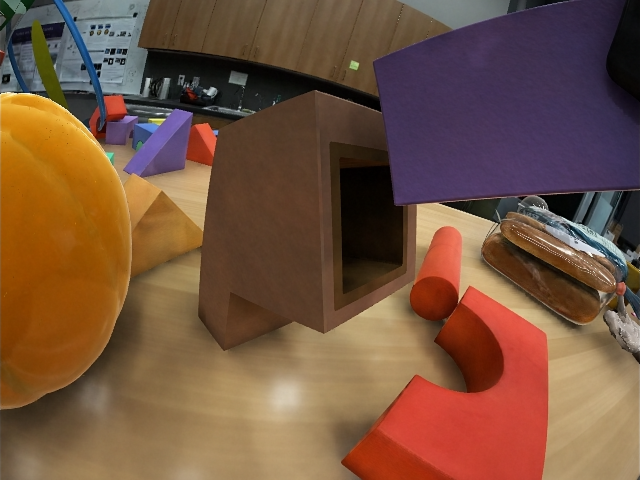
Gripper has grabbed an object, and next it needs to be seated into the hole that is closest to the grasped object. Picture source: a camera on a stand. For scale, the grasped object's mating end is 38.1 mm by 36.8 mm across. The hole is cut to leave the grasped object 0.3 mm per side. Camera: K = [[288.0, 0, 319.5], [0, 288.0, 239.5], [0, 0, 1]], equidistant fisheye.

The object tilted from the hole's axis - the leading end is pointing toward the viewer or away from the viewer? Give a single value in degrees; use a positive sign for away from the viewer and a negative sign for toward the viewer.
1
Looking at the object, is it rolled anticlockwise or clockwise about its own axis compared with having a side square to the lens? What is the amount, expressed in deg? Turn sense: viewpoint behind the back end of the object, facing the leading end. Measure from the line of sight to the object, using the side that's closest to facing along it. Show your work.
Across its leading end, its midline runs from (404, 81) to (424, 203)
Square to the camera, that would run from (397, 78) to (430, 201)
So it's rolled about 14° clockwise
Final answer: Clockwise, 14 degrees
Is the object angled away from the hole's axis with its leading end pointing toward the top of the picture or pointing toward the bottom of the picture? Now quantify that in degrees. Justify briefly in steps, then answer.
Leading end at (415, 139)
50 mm back along its center line: (590, 110)
If it were straight, that would be at (593, 136)
The difference has a component of 25.5 px toward the top of the picture
At about 4.13 px/mm, that's 25.5 / 4.13 = 6.2 mm
Its back end leans asin(6.2 / 50) = 7° that way, so its leading end points toward the bottom of the picture
Final answer: Down, 7 degrees
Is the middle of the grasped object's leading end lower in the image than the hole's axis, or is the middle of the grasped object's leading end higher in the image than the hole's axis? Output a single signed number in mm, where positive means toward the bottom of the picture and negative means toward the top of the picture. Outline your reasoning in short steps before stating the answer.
Leading end at (415, 139), hole at (377, 221)
Gap along the axis ≈ 14.8 mm
Pushed straight in, it lands at (373, 143)
Its miss has a component of 78.0 px toward the top of the picture
Scale that way ≈ 3.13 px/mm
Offset = 78.0 / 3.13 = 24.9 mm
Final answer: -24.9
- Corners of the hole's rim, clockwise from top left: (338, 157), (402, 164), (402, 265), (342, 294)
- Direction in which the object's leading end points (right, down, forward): [-0.70, 0.02, 0.71]
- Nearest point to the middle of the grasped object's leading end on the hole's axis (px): (419, 224)
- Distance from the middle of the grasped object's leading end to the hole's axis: 25.0 mm
